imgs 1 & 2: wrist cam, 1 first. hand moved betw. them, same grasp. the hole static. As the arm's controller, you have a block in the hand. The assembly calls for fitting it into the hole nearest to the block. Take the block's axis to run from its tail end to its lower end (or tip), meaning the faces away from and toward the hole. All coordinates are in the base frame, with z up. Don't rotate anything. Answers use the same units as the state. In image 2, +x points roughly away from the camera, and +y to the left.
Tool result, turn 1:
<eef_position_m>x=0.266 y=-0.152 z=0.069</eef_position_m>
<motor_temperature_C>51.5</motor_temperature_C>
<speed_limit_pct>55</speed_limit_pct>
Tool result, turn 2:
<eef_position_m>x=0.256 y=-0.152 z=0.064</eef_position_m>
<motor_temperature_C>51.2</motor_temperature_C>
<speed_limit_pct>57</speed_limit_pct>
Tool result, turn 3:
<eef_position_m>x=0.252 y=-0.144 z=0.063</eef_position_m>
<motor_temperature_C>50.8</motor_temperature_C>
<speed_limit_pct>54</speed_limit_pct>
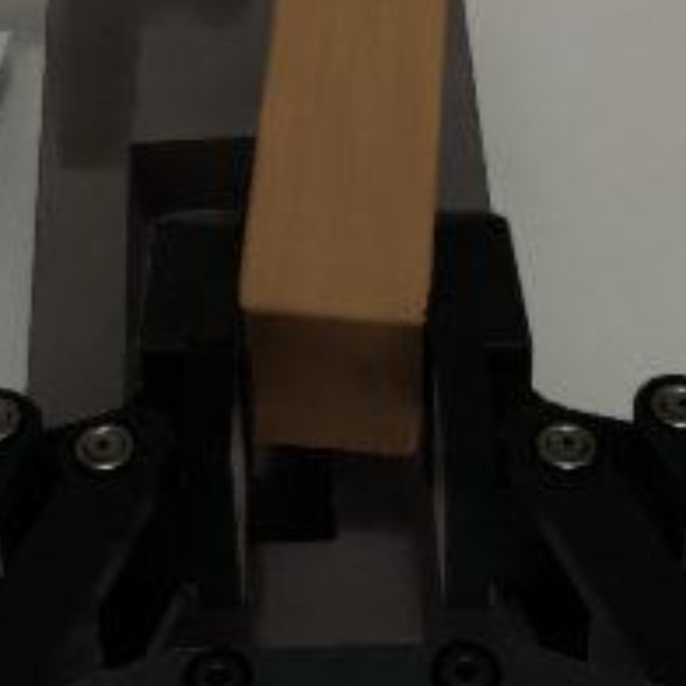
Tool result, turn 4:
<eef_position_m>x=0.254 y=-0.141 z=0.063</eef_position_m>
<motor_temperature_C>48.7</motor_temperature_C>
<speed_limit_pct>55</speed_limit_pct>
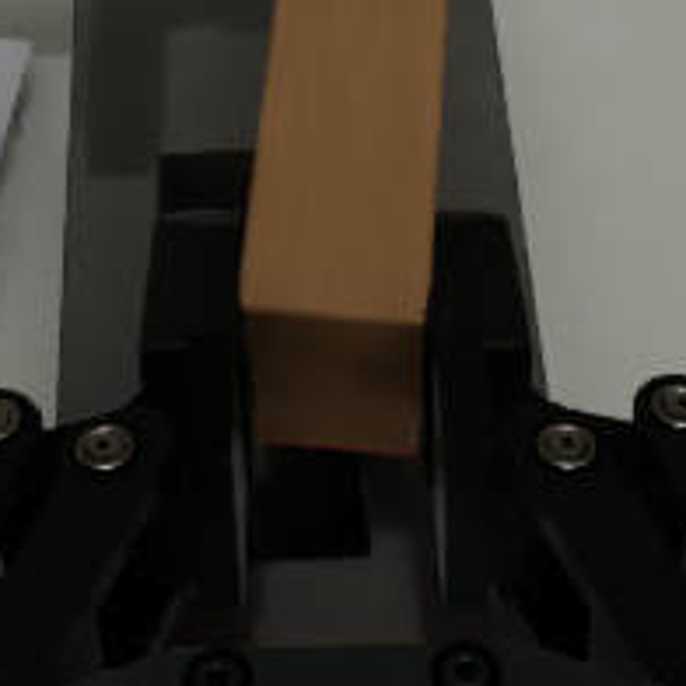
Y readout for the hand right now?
-0.141 m
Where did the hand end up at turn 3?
x=0.252 y=-0.144 z=0.063
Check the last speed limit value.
55%
